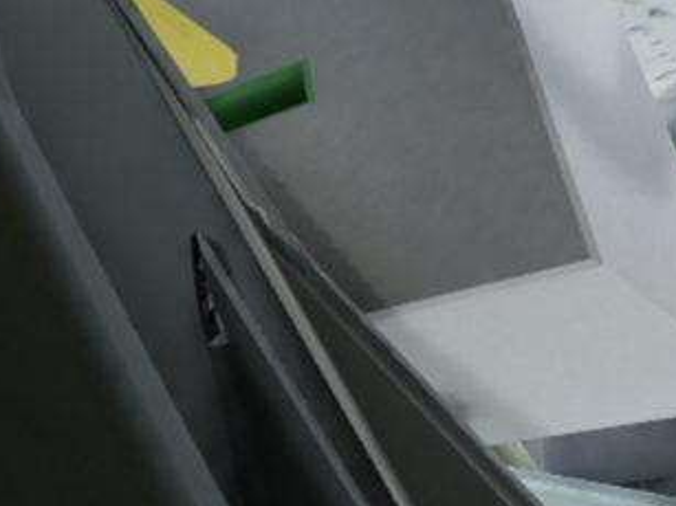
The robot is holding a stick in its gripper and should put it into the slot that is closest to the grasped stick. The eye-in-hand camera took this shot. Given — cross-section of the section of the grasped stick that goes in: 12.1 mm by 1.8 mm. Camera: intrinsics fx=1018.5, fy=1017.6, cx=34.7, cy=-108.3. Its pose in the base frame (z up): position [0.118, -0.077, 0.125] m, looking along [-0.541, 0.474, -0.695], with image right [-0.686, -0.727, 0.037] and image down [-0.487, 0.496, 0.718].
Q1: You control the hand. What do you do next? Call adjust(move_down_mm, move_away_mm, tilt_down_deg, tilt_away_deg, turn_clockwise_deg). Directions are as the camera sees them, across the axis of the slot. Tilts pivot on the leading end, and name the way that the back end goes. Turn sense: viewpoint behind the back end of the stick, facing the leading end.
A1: adjust(0.0, -0.1, -1, 12, -12)
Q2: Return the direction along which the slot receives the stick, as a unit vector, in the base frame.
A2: [-1.00, 0.00, 0.00]
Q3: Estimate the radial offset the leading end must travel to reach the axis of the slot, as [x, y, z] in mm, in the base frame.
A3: [0.0, -0.1, 0.1]
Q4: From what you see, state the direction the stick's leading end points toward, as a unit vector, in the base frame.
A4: [-0.98, 0.12, -0.17]
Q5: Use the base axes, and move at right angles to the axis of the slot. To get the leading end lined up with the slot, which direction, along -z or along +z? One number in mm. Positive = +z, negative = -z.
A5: +0.1
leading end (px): [200, 77]
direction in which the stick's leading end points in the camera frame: [0.58, 0.42, 0.70]
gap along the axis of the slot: 7.6 mm
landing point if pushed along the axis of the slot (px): [243, 105]
